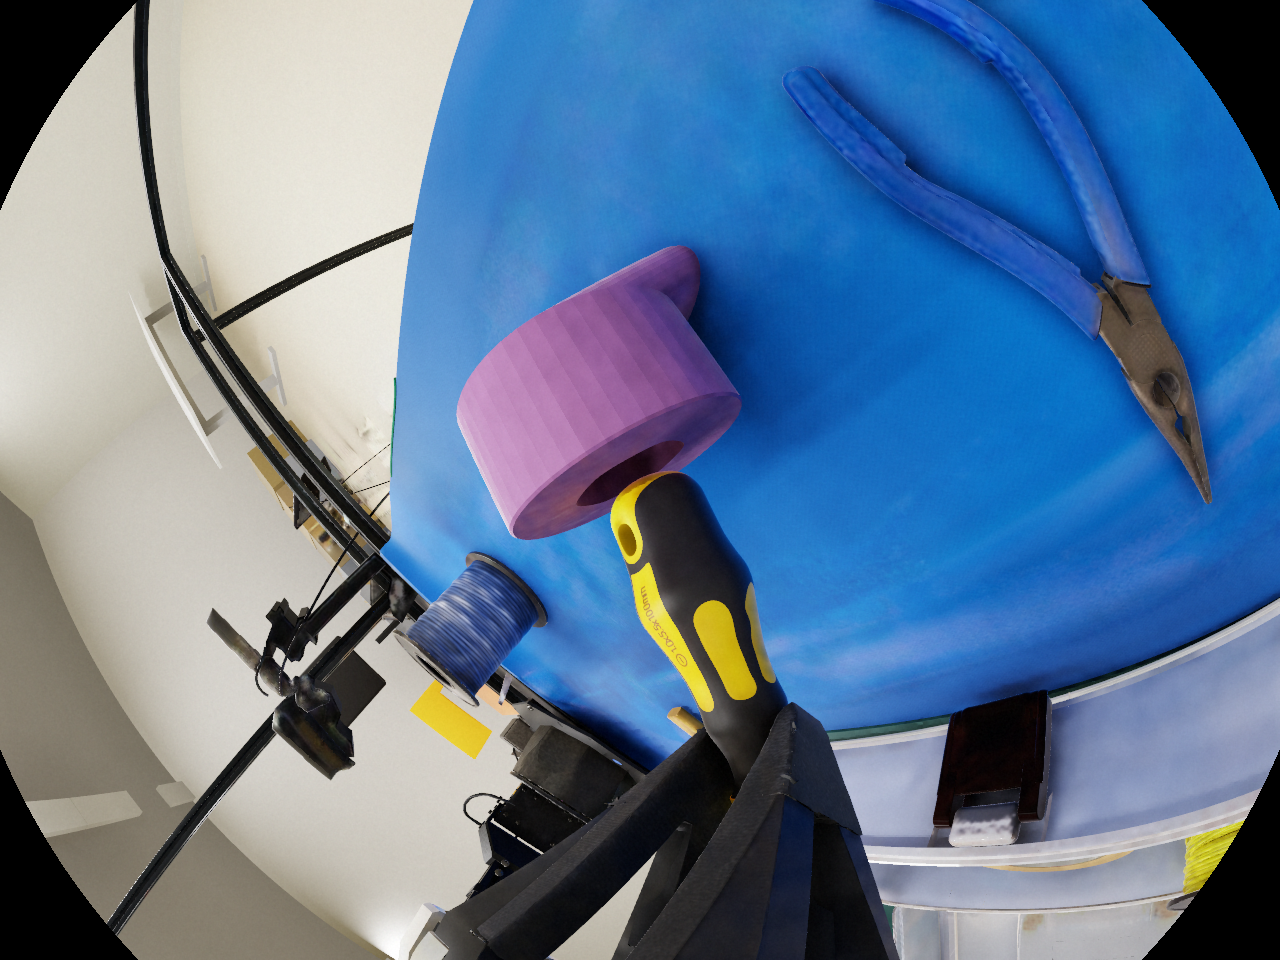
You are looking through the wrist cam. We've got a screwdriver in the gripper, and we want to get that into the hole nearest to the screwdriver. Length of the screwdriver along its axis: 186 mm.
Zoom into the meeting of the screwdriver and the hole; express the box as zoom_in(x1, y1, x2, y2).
zoom_in(470, 260, 1000, 790)
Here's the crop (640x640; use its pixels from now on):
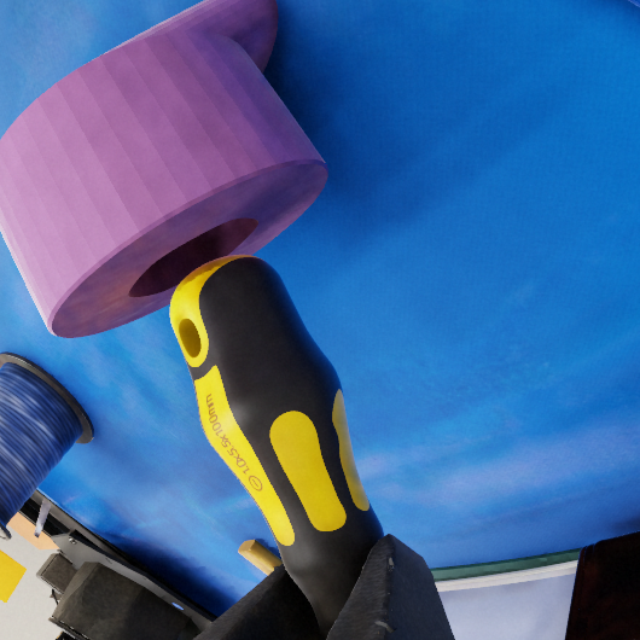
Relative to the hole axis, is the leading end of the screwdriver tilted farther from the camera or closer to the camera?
Farther
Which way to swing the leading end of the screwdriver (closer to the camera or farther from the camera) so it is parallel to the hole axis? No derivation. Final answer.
Closer
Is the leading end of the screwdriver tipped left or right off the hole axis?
Right
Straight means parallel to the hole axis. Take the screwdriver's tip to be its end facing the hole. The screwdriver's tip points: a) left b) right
b
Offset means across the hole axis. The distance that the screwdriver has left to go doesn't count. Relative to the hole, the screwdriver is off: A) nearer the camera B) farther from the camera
B
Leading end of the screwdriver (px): [211, 266]
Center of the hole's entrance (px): [194, 259]
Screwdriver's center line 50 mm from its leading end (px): [308, 491]
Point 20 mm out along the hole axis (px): [244, 343]
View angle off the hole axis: 77.1°
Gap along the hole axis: 2.5 mm
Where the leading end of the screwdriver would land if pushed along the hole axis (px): [205, 256]
